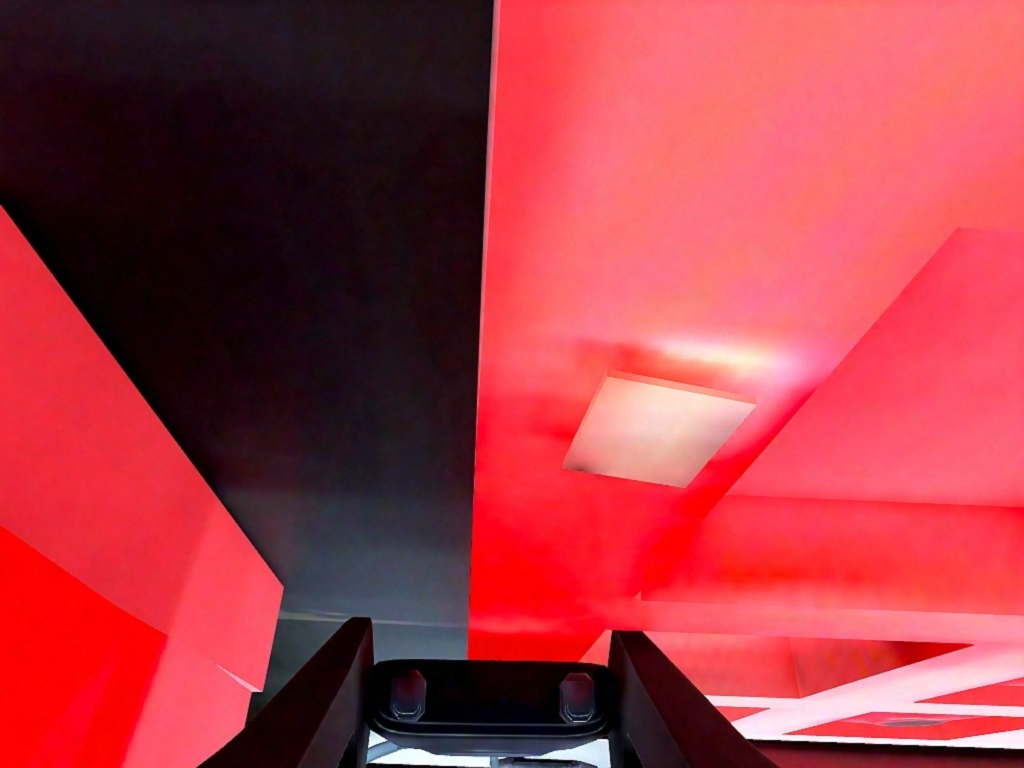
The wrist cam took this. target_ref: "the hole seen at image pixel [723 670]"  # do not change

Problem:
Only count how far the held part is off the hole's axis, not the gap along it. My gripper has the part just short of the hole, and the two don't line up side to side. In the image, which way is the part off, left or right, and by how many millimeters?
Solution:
Left, 37 mm
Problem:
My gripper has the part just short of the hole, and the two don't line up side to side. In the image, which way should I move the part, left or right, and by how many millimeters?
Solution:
Right, 37 mm
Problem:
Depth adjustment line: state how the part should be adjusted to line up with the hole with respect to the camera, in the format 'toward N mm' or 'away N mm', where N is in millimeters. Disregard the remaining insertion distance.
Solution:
away 11 mm
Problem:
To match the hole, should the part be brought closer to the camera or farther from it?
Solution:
Farther
